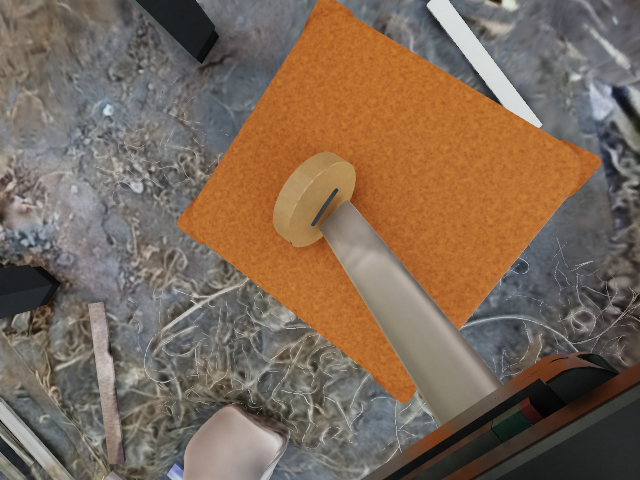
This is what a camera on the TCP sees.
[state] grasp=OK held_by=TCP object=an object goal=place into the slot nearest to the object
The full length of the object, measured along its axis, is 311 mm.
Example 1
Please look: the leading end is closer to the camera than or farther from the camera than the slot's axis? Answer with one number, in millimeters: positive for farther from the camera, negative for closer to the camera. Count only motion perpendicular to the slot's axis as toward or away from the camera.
11.3
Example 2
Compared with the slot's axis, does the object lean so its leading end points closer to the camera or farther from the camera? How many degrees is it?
Farther, 26°
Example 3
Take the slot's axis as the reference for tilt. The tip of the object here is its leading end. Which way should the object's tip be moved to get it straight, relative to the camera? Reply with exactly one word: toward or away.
toward
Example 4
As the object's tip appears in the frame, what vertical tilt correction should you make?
Tip tilted down
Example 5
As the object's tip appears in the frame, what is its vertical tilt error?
Tip tilted up
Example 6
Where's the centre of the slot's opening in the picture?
[324, 207]
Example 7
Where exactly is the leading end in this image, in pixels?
[334, 215]
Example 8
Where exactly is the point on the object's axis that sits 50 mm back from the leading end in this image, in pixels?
[367, 262]
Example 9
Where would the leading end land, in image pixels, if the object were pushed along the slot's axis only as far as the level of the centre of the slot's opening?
[329, 212]
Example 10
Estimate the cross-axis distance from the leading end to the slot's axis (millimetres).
11.3 mm
